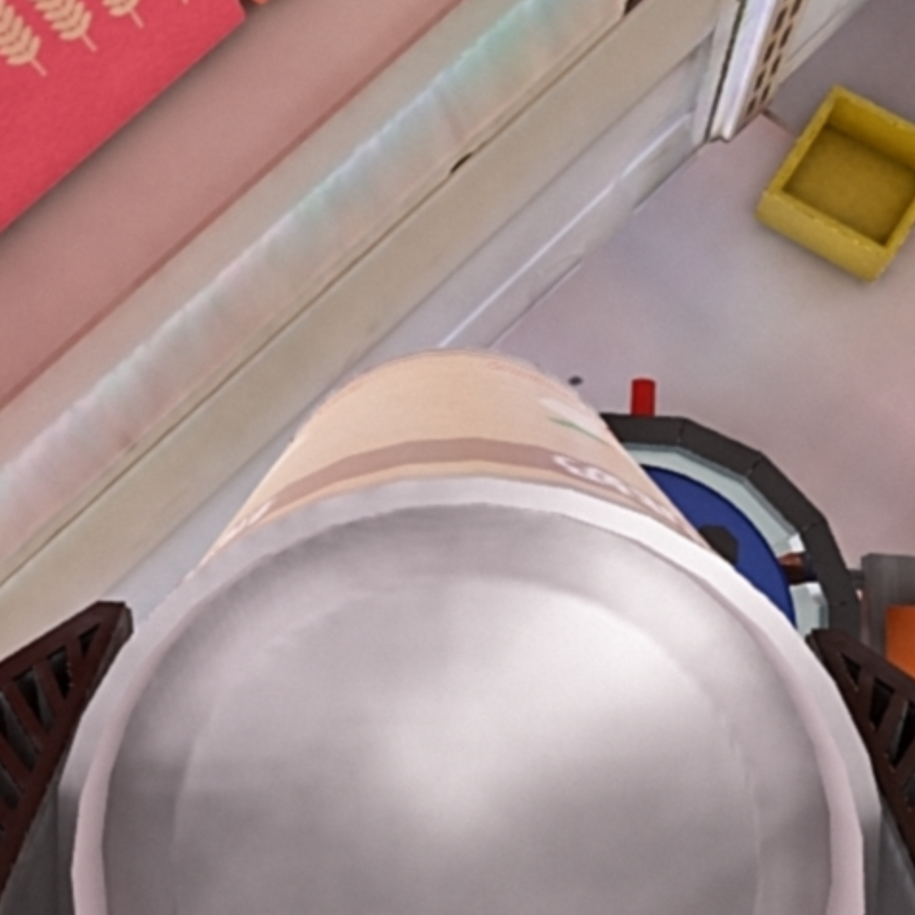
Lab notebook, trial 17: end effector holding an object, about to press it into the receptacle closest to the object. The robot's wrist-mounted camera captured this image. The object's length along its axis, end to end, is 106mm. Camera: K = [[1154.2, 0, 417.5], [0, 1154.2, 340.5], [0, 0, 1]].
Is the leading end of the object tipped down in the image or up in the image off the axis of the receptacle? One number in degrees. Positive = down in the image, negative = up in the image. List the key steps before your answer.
Leading end at (453, 530)
50 mm back along its center line: (456, 633)
If it were straight, that would be at (415, 490)
The difference has a component of 141.3 px down in the image
At about 8.3 px/mm, that's 141.3 / 8.3 = 17.0 mm
Its back end leans asin(17.0 / 50) = 20° that way, so its leading end points up in the image
Answer: -20
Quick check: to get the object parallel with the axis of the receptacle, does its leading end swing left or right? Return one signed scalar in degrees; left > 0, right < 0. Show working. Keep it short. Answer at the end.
Leading end at (453, 530)
50 mm back along its center line: (456, 633)
If it were straight, that would be at (415, 490)
The difference has a component of 37.7 px right
At about 8.13 px/mm, that's 37.7 / 8.13 = 4.6 mm
Its back end leans asin(4.6 / 50) = 5° that way, so its leading end points left
Answer: -5
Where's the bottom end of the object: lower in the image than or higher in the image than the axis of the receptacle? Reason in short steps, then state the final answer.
Leading end at (453, 530), receptacle at (635, 628)
Gap along the axis ≈ 24.1 mm
Pushed straight in, it lands at (465, 543)
Its miss has a component of 85.4 px up in the image
Scale that way ≈ 5.63 px/mm
Offset = 85.4 / 5.63 = 15.2 mm
Answer: higher
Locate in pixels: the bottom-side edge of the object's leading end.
(454, 710)
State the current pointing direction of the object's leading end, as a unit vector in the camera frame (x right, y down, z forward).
[0.02, -0.09, 1.00]
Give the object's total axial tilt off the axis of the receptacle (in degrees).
21°
